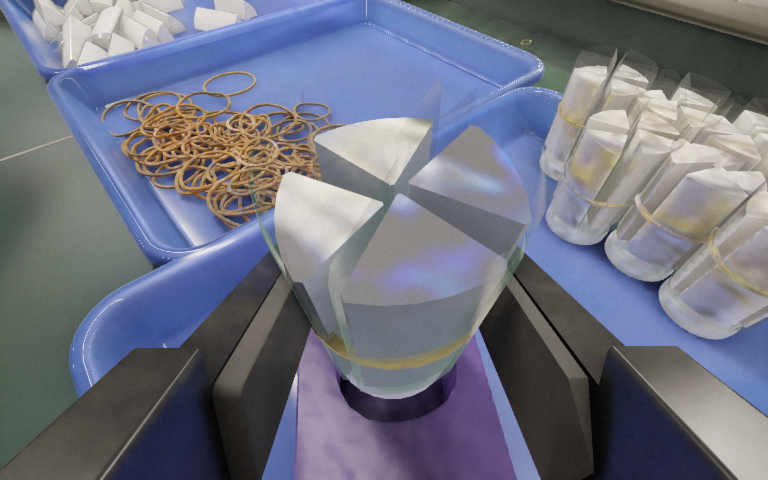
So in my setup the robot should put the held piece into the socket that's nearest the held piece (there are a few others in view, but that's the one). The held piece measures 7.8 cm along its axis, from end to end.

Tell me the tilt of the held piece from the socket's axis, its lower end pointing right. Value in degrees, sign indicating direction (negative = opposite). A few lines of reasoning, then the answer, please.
Lower end at [391, 338]
50 mm back along its center line: [394, 254]
If it were straight, that would be at [399, 236]
The difference has a component of 4.0 px left
At about 4.85 px/mm, that's 4.0 / 4.85 = 0.8 mm
Its upper end leans asin(0.8 / 50) = 1° that way, so its lower end points right
=> 1
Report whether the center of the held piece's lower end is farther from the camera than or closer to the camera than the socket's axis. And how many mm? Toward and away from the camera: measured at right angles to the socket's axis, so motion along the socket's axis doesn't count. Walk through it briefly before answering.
Lower end at [391, 338], socket at [394, 355]
Gap along the axis ≈ 9.5 mm
Pushed straight in, it lands at [390, 350]
Its miss has a component of 4.9 px farther from the camera
Scale that way ≈ 2.89 px/mm
Offset = 4.9 / 2.89 = 1.7 mm
=> Farther, 1.7 mm
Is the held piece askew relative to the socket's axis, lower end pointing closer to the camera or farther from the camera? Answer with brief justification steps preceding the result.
Lower end at [391, 338]
50 mm back along its center line: [394, 254]
If it were straight, that would be at [399, 236]
The difference has a component of 17.3 px closer to the camera
At about 3.78 px/mm, that's 17.3 / 3.78 = 4.6 mm
Its upper end leans asin(4.6 / 50) = 5° that way, so its lower end points farther from the camera
=> Farther
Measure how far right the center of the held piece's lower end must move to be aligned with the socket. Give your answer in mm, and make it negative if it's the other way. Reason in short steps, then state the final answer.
Lower end at [391, 338], socket at [394, 355]
Gap along the axis ≈ 9.5 mm
Pushed straight in, it lands at [390, 350]
Its miss has a component of 4.2 px left
Scale that way ≈ 3.0 px/mm
Offset = 4.2 / 3.0 = 1.4 mm
=> 1.4
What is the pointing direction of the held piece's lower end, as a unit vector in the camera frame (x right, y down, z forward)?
[0.01, 0.56, 0.83]
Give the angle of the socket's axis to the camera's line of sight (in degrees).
22°
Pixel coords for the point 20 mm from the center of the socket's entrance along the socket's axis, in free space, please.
[397, 328]
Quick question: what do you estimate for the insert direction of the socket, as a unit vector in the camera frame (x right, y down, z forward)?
[-0.02, 0.64, 0.77]
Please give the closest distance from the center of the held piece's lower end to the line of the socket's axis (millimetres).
2.2 mm
